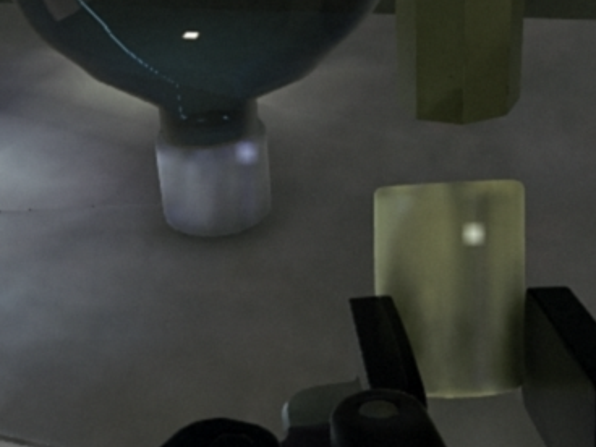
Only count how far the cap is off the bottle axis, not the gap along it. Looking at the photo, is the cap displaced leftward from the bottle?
Yes
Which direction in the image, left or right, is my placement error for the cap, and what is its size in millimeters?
Left, 1.6 mm
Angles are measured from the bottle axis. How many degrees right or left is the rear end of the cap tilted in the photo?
2.8° right.
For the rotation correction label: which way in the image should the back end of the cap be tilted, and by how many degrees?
Left, 2.8°
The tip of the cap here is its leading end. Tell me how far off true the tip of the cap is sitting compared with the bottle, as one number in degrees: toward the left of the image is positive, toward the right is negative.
2.8°
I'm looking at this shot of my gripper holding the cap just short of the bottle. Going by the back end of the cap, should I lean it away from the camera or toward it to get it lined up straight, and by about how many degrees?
Away from the camera, 27.3°
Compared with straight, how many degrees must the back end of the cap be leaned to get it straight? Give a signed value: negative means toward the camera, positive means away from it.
+27.3°
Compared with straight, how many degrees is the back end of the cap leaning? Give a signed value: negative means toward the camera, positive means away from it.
-27.3°
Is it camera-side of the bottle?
Yes.
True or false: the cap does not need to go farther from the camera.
False
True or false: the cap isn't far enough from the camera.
True
